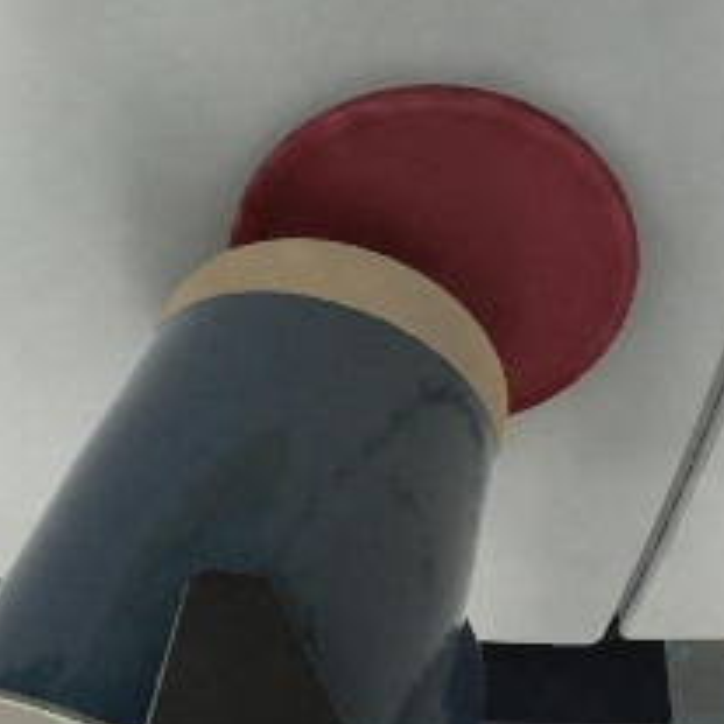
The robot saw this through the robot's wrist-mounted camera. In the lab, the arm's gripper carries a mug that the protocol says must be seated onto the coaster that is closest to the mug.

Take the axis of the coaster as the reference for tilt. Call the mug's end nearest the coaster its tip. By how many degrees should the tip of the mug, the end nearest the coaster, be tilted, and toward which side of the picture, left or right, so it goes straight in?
10° to the left

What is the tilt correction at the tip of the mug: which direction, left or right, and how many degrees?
Left, 10°

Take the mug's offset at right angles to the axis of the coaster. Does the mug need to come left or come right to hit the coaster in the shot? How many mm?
Right, 19.5 mm

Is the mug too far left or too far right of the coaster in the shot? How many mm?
Left, 19.5 mm

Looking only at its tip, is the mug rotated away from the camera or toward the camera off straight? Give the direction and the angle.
Toward the camera, 4°

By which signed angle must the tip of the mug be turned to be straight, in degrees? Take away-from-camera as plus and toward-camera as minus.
+4°

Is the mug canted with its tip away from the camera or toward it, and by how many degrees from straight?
Tip toward the camera, 4°

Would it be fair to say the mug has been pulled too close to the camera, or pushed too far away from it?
pushed

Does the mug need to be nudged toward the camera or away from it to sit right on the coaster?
Toward it

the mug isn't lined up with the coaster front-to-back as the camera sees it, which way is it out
back, away from the camera
